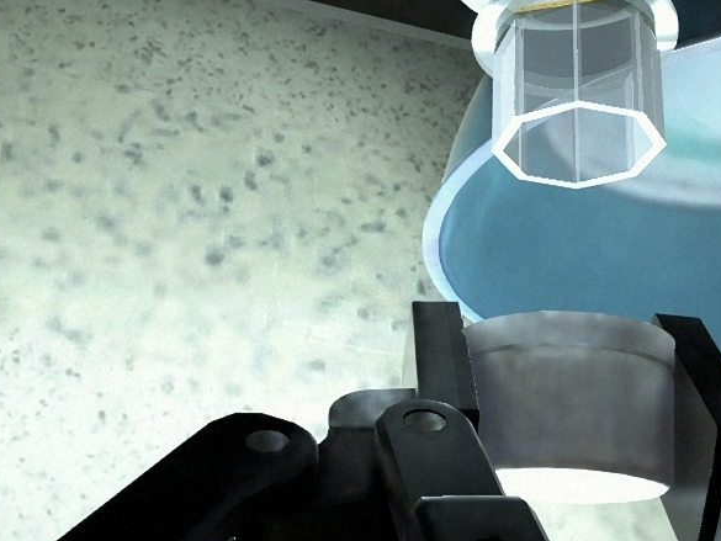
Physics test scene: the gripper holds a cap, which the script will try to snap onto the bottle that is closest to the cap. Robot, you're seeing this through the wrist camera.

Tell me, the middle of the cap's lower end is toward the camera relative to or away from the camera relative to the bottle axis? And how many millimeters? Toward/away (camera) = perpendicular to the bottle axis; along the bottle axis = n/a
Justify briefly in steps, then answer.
Leading end at [562, 339], bottle at [577, 148]
Gap along the axis ≈ 31.7 mm
Pushed straight on, it lands at [559, 153]
Its miss has a component of 4.4 px away from the camera
Scale that way ≈ 3.25 px/mm
Offset = 4.4 / 3.25 = 1.4 mm
=> 1.4 mm away
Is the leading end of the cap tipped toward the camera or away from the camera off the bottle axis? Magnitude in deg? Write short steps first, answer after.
Leading end at [562, 339]
20 mm back along its center line: [561, 474]
If it were straight, that would be at [565, 471]
The difference has a component of 4.1 px away from the camera
At about 1.78 px/mm, that's 4.1 / 1.78 = 2.3 mm
Its rear end leans asin(2.3 / 20) = 7° that way, so its leading end points toward the camera
=> 7° toward
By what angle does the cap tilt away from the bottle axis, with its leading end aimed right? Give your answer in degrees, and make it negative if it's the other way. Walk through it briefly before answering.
Leading end at [562, 339]
20 mm back along its center line: [561, 474]
If it were straight, that would be at [565, 471]
The difference has a component of 4.0 px left
At about 7.19 px/mm, that's 4.0 / 7.19 = 0.6 mm
Its rear end leans asin(0.6 / 20) = 2° that way, so its leading end points right
=> 2
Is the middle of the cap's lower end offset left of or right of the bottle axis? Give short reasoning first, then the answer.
Leading end at [562, 339], bottle at [577, 148]
Gap along the axis ≈ 31.7 mm
Pushed straight on, it lands at [559, 153]
Its miss has a component of 17.9 px left
Scale that way ≈ 6.44 px/mm
Offset = 17.9 / 6.44 = 2.8 mm
=> left
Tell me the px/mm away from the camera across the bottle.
3.3
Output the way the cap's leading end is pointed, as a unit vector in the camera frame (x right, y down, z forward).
[0.07, -0.96, 0.28]
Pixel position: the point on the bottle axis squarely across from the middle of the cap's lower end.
[582, 335]
